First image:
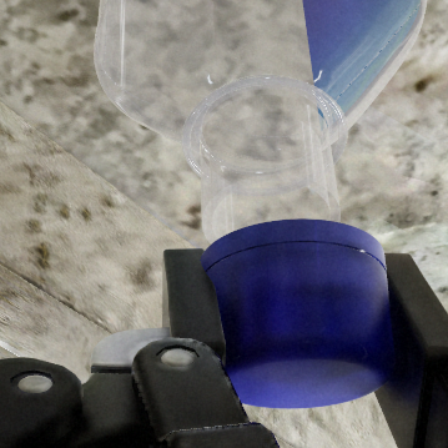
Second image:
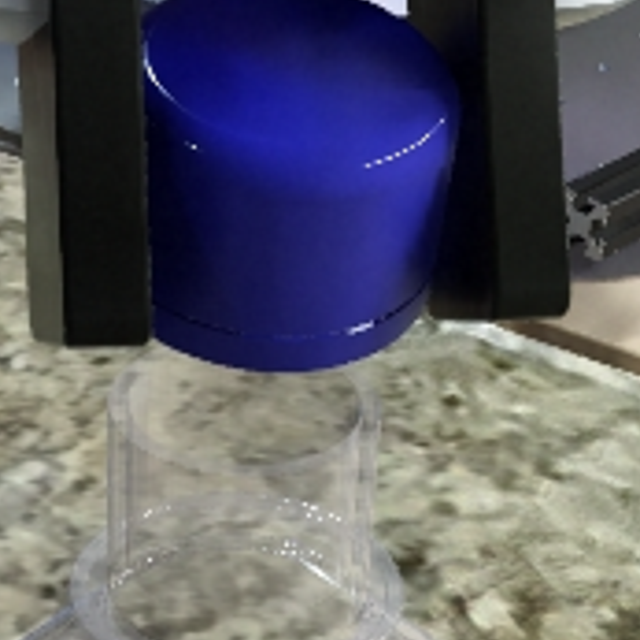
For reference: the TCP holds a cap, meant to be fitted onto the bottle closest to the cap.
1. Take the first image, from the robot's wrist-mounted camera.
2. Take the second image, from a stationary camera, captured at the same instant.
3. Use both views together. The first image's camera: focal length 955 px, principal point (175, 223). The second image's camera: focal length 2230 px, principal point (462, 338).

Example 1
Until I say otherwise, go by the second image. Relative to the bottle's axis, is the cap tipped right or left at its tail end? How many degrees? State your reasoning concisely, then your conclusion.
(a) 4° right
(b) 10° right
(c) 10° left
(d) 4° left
Leading end at (263, 260)
20 mm back along its center line: (287, 80)
If it were straight, that would be at (272, 56)
The difference has a component of 15.5 px right
At about 11.54 px/mm, that's 15.5 / 11.54 = 1.3 mm
Its tail end leans asin(1.3 / 20) = 4° that way, so its leading end points left
=> a
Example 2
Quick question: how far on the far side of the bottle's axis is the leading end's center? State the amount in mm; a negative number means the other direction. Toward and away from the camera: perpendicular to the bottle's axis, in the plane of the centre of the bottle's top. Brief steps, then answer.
The second image: leading end at (263, 260), bottle at (245, 401)
The first image: leading end at (290, 261), bottle at (270, 221)
Let g be the gap along the axis, d the offset away from the second image's camera, and s the offset to the right in the second image
s ≈ 1.0 mm
In the second image it looks 13.0 mm out along the axis: 0.86 g + 0.52 d = 13.0
In the first image it looks 7.0 mm out along the axis: 0.76 g - 0.59 d + 0.26 s = 7.0
Solving: g = 12.4 mm, d = 4.5 mm
=> 4.5
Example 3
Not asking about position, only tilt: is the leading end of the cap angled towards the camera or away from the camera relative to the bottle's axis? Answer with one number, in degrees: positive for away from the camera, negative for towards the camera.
12
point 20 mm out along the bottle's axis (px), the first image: (278, 312)
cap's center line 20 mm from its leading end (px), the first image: (298, 373)
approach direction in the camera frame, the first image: [0.00, -0.76, 0.65]
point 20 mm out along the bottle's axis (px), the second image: (254, 207)
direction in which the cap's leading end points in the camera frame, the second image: [-0.16, 0.75, 0.64]
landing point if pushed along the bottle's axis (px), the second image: (257, 376)
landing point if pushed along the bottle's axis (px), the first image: (285, 206)
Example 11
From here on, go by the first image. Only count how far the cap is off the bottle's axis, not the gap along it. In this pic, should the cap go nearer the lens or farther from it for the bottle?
Farther
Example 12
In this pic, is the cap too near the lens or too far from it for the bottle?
Too near
